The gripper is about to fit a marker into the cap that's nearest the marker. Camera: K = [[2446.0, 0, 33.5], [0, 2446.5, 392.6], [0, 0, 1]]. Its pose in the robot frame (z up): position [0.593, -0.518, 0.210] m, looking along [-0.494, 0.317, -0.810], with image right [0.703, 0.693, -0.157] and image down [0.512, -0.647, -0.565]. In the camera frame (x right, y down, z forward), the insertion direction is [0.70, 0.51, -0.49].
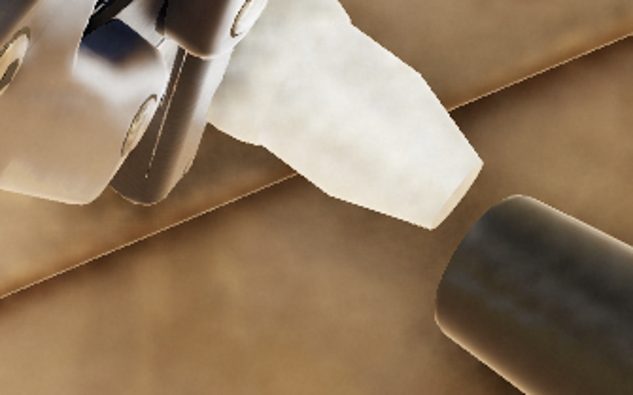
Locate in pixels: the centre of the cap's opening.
[485, 264]
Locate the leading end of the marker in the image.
[457, 195]
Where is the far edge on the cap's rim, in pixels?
[510, 278]
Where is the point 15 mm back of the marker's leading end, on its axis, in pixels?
[333, 104]
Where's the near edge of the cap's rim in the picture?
[459, 249]
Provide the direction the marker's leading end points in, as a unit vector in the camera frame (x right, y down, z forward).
[0.77, 0.61, -0.21]
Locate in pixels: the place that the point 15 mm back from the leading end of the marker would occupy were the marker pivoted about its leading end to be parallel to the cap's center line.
[337, 124]
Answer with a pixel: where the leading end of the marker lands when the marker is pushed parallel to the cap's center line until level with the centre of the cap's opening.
[499, 221]
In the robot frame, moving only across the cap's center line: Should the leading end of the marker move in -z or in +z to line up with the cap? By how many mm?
-z, 5 mm
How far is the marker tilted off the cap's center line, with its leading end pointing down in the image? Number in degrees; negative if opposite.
5
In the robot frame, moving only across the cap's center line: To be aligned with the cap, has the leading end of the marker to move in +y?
No
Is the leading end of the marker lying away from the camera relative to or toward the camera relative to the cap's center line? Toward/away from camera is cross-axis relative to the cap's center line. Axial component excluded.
Toward
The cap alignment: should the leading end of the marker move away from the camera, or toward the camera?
Away
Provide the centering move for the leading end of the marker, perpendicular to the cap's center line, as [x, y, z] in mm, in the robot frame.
[0.0, -2.1, -4.6]
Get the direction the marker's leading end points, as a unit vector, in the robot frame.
[0.95, 0.07, -0.29]
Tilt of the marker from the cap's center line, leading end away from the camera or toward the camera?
Away
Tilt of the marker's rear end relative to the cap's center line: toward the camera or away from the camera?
Toward
